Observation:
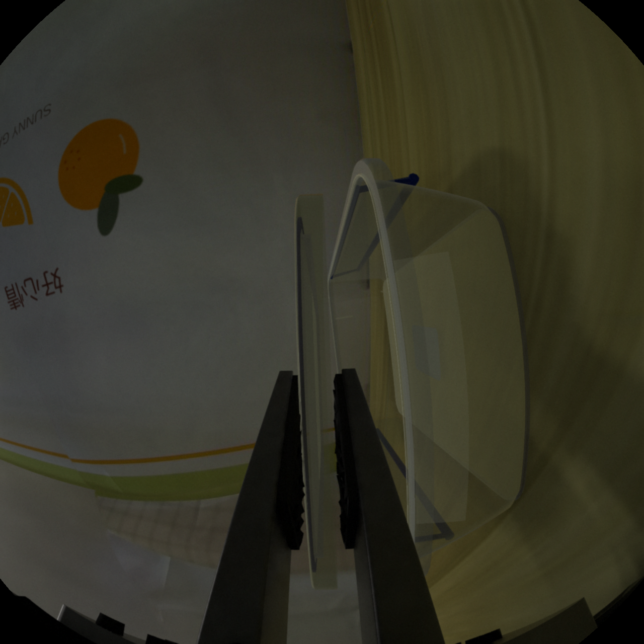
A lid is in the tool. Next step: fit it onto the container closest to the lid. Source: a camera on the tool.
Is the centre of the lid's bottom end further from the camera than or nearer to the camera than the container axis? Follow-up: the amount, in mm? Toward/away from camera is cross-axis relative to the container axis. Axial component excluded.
Unclear from this view: probably between 15.0 mm nearer and 5.0 mm further. I'd look again from closer, or from another side.

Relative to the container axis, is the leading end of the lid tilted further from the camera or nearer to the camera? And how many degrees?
Nearer, 1°

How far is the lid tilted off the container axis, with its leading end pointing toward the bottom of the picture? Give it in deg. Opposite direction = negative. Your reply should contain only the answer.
5

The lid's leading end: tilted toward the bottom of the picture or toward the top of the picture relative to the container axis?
Down

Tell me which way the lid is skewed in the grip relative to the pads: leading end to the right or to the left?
Right

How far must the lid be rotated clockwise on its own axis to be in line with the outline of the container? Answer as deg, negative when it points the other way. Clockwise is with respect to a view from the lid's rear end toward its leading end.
5

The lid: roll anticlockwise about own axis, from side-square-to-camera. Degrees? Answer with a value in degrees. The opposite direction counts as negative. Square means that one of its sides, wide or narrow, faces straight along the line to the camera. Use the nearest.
-5

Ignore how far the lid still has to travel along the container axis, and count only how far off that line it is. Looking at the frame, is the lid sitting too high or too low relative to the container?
Too low

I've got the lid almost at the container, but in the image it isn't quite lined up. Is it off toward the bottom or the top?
bottom

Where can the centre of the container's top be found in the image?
(349, 363)

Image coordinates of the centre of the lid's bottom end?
(327, 391)

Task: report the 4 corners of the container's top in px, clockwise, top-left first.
(364, 118), (411, 606), (343, 425), (326, 280)

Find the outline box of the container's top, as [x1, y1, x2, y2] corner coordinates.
[326, 118, 411, 606]

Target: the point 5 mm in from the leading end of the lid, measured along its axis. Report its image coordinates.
(319, 391)

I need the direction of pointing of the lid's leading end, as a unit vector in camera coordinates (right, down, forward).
[1.00, -0.04, 0.00]

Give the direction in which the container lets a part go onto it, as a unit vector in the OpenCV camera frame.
[0.99, -0.11, 0.04]

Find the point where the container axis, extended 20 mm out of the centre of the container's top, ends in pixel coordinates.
(316, 367)

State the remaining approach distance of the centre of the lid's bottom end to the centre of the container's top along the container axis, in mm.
15.2 mm

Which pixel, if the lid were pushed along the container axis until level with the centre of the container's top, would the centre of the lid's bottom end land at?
(353, 388)

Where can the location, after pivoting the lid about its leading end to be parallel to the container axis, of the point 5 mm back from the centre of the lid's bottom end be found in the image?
(319, 392)

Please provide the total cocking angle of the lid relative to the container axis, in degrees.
5°
